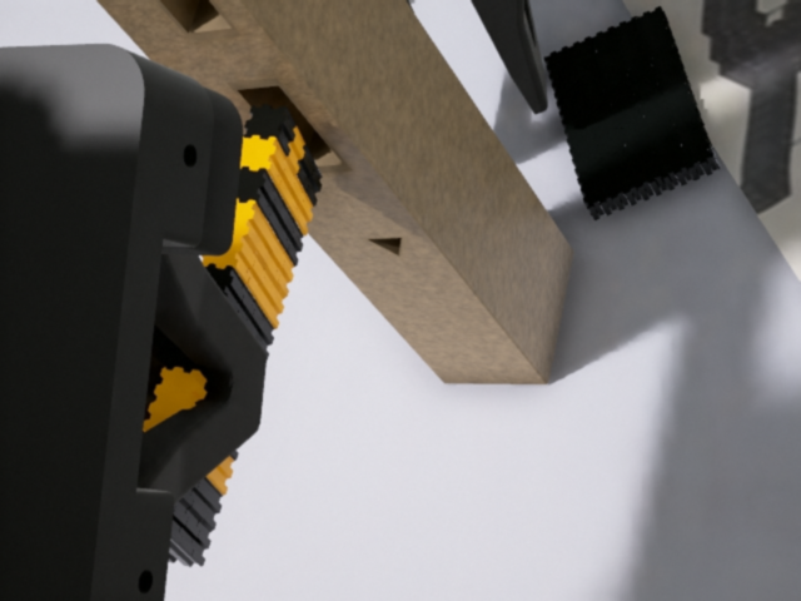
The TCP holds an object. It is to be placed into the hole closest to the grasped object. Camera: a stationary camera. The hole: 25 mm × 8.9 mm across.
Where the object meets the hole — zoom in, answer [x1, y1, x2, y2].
[130, 20, 480, 370]
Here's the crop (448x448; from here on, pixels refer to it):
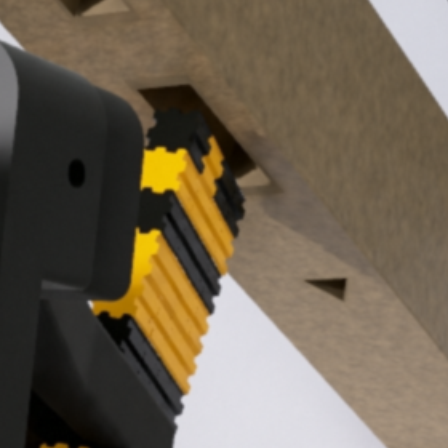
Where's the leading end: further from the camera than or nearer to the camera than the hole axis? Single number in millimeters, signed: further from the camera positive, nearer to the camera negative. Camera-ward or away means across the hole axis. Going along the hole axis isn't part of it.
-0.7
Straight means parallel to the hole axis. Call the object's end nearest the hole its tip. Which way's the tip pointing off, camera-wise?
Toward the camera.
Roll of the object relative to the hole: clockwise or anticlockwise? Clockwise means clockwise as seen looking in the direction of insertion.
clockwise
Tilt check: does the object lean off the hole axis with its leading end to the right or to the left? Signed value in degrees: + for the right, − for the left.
1
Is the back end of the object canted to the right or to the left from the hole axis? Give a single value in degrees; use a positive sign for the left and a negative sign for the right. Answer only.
1
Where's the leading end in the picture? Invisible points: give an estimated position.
(203, 153)
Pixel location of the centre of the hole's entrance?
(206, 138)
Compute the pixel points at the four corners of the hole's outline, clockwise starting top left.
(135, 89), (190, 83), (273, 184), (221, 188)
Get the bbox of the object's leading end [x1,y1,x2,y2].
[156, 105, 247, 198]
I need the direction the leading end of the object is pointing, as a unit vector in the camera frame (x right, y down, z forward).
[0.25, -0.88, 0.40]
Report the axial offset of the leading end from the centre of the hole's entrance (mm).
2.9
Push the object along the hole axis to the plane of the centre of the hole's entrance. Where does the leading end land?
(208, 136)
